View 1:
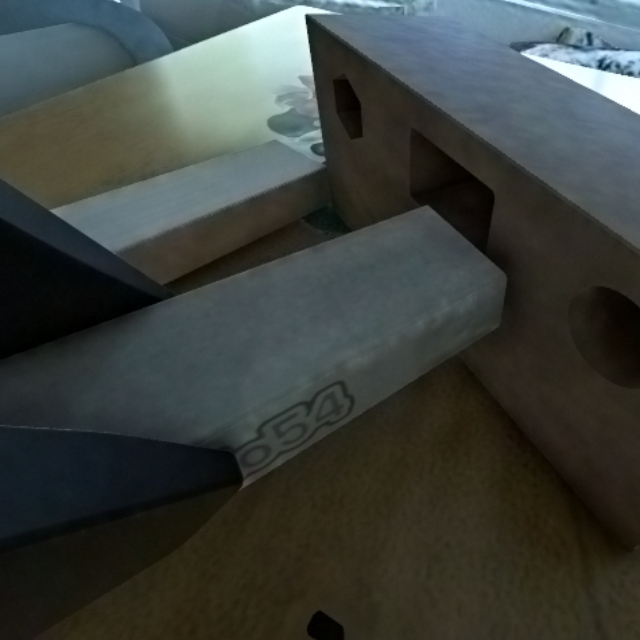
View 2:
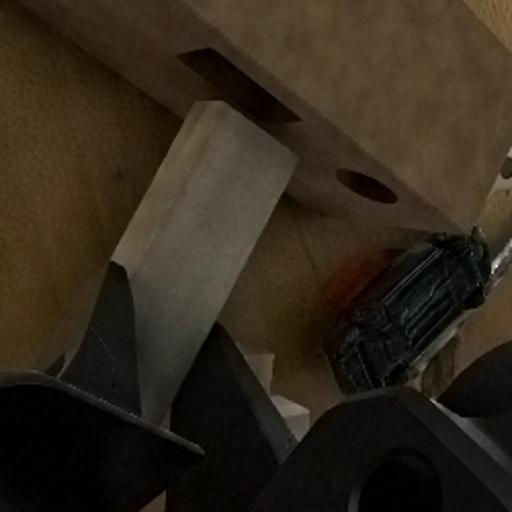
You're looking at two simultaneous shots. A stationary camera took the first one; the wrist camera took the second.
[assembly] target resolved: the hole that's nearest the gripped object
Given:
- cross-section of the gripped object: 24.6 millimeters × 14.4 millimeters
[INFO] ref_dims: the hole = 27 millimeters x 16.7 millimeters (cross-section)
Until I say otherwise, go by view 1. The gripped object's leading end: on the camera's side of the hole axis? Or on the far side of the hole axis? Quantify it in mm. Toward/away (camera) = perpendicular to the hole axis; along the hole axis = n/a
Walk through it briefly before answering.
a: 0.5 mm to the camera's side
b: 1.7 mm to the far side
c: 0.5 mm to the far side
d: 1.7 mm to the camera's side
View 1: leading end at [462, 264], hole at [446, 194]
View 2: leading end at [248, 129], hole at [239, 88]
Let g be the gap along the axis, d the offset away from view 1's camera, and s the offset downward in view 1
s ≈ 13.9 mm
In view 1 it looks 1.2 mm out along the axis: 0.86 g + 0.5 d - 0.05 s = 1.2
In view 2 it looks 6.2 mm across the axis (right is positive): -0.94 d + 0.33 s = 6.2
Solving: g = 3.2 mm, d = -1.7 mm
Final answer: d
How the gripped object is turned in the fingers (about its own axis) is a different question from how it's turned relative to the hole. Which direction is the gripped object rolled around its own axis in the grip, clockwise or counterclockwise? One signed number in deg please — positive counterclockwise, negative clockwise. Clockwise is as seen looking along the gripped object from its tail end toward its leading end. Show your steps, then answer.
Across its leading end, its midline runs from [427, 231] to [504, 303]
Square in the fingers, that would run from [427, 230] to [504, 303]
So it's rolled about 0°
Final answer: 0
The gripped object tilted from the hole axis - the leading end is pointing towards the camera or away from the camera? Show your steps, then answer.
Leading end at [462, 264]
50 mm back along its center line: [139, 422]
If it were straight, that would be at [127, 408]
The difference has a component of 3.2 px away from the camera
At about 2.05 px/mm, that's 3.2 / 2.05 = 1.6 mm
Its tail end leans asin(1.6 / 50) = 2° that way, so its leading end points towards the camera
Final answer: towards
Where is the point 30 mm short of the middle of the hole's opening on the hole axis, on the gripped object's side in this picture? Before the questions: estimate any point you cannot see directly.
[283, 242]
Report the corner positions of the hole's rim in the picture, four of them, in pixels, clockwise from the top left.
[410, 125], [495, 192], [483, 265], [409, 195]
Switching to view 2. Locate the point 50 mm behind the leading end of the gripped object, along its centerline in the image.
[145, 322]
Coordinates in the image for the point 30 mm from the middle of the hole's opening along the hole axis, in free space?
[175, 212]
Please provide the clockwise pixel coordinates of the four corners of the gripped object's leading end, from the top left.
[193, 100], [222, 99], [302, 158], [270, 155]
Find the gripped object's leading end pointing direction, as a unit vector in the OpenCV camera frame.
[0.47, -0.88, 0.05]
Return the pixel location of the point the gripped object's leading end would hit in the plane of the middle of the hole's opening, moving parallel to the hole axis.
[254, 117]
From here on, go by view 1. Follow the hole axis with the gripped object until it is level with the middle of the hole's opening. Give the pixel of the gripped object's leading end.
[475, 259]
